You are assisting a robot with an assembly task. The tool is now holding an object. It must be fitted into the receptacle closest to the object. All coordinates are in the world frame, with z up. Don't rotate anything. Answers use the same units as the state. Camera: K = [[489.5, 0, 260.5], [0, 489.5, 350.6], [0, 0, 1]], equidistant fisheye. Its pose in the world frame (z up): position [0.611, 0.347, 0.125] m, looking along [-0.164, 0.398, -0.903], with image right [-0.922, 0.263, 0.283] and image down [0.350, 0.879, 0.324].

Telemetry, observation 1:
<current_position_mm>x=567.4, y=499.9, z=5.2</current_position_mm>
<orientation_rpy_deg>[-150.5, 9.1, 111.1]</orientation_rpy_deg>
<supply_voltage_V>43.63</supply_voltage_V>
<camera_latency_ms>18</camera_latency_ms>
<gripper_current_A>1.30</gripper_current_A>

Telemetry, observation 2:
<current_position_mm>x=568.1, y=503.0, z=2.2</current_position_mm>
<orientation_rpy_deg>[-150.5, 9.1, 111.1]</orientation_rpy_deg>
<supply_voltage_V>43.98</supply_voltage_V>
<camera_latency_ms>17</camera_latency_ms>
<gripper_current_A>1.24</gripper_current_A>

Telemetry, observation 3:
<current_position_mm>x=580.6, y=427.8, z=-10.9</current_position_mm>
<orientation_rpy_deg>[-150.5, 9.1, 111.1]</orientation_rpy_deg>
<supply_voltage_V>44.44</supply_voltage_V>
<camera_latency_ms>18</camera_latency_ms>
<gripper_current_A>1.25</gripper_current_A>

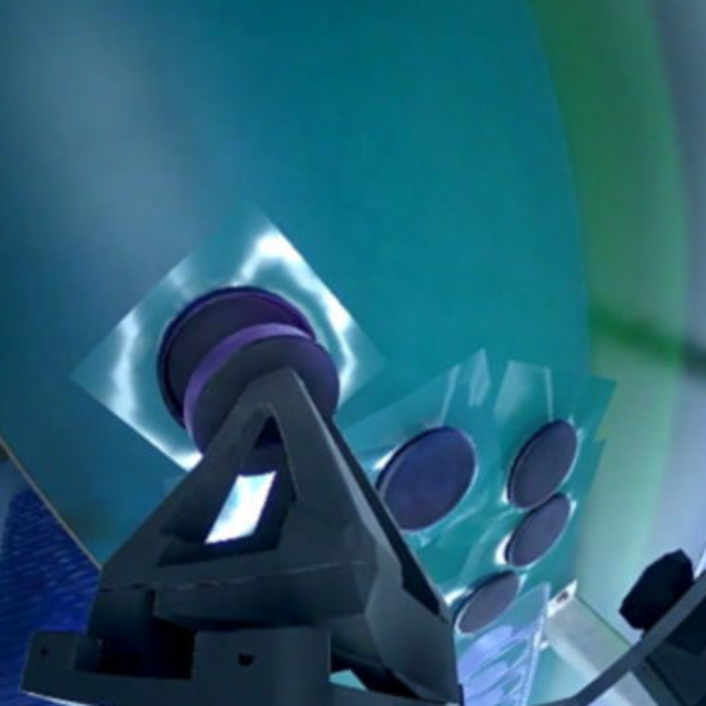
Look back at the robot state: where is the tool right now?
x=580.6, y=427.8, z=-10.9
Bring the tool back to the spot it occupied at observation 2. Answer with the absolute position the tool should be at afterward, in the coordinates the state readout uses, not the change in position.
x=568.1, y=503.0, z=2.2
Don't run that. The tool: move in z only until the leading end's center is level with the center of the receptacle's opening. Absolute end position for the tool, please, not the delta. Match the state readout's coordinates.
x=580.6, y=427.8, z=-22.2
